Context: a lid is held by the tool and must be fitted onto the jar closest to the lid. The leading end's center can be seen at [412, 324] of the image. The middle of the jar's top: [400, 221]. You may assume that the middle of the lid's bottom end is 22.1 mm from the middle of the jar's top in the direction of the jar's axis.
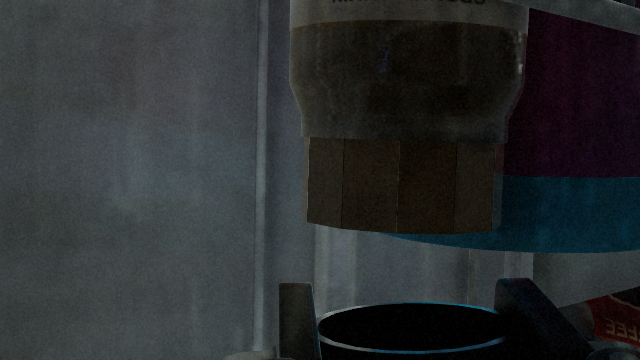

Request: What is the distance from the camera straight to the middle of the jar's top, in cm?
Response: 15.0 cm

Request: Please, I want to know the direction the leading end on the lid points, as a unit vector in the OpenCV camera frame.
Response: [-0.04, -1.00, -0.06]

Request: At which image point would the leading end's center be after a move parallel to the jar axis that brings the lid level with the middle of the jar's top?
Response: [417, 217]

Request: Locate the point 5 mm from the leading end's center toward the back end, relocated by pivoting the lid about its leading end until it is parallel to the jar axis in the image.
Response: [411, 348]

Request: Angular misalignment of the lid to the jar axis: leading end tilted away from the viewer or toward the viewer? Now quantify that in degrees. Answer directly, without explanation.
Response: 1 degree away

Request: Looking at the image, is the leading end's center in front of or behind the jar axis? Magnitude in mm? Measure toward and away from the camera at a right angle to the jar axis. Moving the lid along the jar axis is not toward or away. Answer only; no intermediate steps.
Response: 8.5 mm behind

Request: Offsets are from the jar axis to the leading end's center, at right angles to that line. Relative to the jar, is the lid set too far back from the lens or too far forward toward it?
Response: Too far back from the lens, 8.5 mm.

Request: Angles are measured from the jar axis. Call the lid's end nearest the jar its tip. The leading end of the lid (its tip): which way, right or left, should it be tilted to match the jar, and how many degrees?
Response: Right, 4°

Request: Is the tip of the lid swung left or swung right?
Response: It's swung left.
